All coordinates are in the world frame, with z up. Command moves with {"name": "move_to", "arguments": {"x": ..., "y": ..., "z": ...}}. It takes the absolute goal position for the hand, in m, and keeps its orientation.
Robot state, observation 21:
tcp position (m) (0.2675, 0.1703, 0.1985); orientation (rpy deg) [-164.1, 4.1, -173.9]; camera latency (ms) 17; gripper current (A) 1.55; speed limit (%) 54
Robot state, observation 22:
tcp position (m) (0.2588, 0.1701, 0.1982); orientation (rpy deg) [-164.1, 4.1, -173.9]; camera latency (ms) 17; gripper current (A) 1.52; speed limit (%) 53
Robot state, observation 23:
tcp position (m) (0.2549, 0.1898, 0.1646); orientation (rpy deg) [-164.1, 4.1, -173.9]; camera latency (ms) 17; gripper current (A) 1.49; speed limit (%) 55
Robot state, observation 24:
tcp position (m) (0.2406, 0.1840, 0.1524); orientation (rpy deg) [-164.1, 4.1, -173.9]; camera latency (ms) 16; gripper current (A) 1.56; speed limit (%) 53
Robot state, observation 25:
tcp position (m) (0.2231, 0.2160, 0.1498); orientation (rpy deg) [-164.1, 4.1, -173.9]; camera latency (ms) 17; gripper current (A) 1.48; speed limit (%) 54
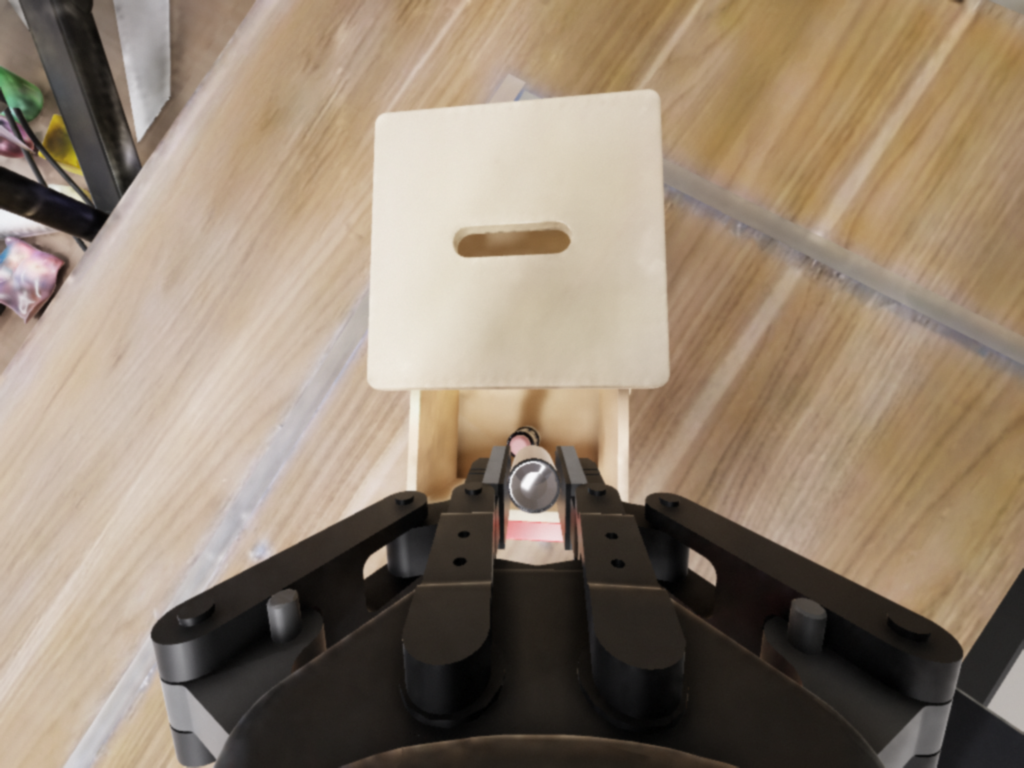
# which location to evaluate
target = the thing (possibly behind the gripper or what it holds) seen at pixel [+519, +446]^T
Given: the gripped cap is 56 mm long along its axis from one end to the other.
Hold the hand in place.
{"name": "move_to", "arguments": {"x": 0.2231, "y": 0.2160, "z": 0.1498}}
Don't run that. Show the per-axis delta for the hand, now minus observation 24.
(-0.0175, 0.0320, -0.0026)
